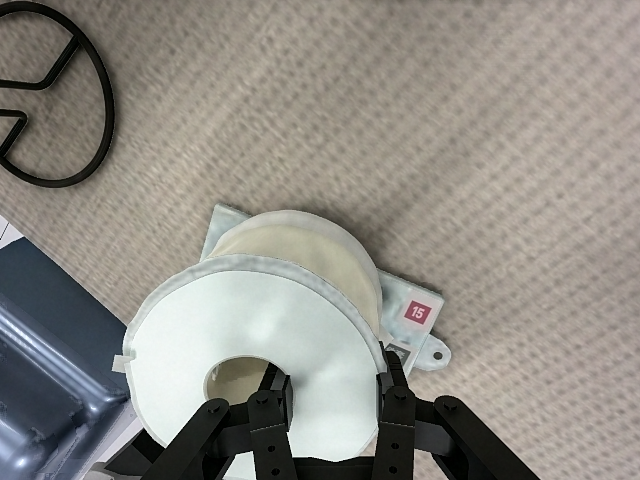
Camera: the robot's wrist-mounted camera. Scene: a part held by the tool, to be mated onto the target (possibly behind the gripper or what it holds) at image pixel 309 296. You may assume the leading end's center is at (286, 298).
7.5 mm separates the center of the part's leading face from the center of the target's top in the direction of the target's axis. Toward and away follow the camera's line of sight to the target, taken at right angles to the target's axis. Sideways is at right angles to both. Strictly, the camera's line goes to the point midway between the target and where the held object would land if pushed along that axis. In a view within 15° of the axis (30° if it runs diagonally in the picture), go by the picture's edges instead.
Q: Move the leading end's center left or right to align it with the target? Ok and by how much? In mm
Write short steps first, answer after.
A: Leading end at (286, 298), target at (309, 296)
Gap along the axis ≈ 7.5 mm
Pushed straight on, it lands at (289, 293)
Its miss has a component of 19.2 px left
Scale that way ≈ 1.38 px/mm
Offset = 19.2 / 1.38 = 13.9 mm
=> Right, 13.9 mm

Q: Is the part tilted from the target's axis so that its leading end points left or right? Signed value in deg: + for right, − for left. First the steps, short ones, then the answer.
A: Leading end at (286, 298)
50 mm back along its center line: (268, 335)
If it were straight, that would be at (262, 332)
The difference has a component of 6.2 px right
At about 1.7 px/mm, that's 6.2 / 1.7 = 3.6 mm
Its tail end leans asin(3.6 / 50) = 4° that way, so its leading end points left
=> -4
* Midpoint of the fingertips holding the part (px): (334, 364)
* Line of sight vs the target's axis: 27 deg
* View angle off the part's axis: 29 deg
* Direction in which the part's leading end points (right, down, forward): [0.13, -0.29, 0.95]
